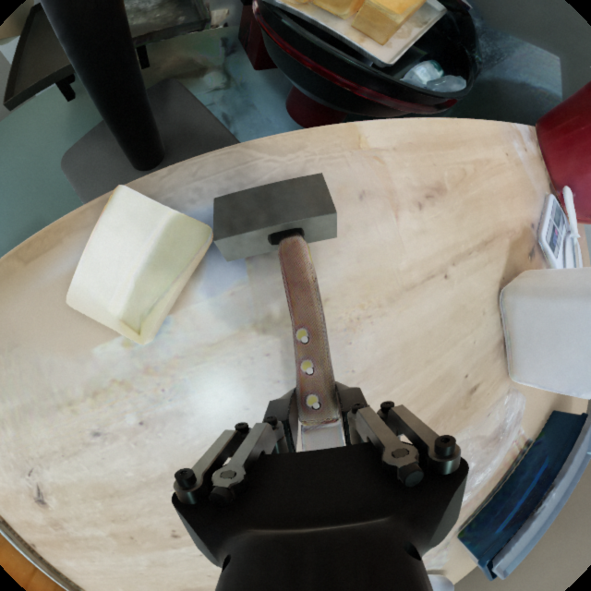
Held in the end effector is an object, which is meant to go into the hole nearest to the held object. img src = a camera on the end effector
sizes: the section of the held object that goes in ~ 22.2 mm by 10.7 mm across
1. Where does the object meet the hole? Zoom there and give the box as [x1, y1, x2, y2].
[230, 190, 370, 330]
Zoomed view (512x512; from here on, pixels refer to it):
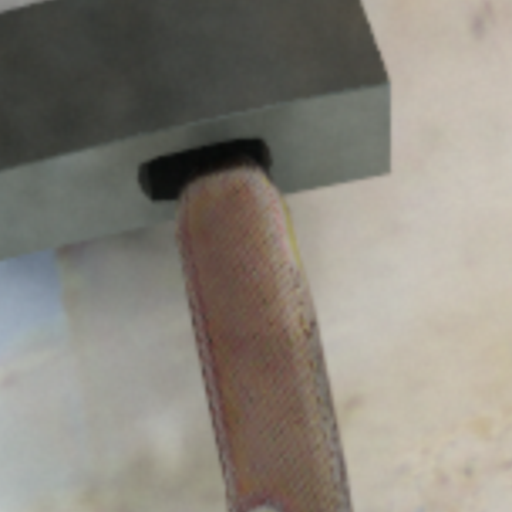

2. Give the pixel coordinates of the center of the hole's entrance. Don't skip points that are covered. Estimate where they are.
(205, 170)

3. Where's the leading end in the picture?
(222, 166)

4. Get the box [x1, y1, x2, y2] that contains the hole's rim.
[137, 137, 272, 201]

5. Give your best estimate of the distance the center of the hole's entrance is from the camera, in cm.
19.5 cm

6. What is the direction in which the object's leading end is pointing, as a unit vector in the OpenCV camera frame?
[-0.17, -0.96, 0.21]

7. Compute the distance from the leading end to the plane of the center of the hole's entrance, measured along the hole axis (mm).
1.9 mm

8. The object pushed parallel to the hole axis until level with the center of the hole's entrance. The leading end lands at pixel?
(221, 159)

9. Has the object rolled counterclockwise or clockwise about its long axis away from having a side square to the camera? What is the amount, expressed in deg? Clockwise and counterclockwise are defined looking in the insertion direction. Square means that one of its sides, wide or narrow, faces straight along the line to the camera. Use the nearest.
Counterclockwise, 13°

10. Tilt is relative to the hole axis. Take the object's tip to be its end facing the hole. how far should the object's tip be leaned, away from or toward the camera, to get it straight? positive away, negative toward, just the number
+14°

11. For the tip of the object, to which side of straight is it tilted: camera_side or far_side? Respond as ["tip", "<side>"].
["tip", "camera_side"]

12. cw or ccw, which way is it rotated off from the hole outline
ccw

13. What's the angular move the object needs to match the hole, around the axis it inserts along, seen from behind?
12 degrees clockwise

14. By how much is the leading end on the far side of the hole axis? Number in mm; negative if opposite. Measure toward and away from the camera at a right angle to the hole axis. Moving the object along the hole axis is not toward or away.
-2.3

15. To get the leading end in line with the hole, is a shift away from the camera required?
Yes
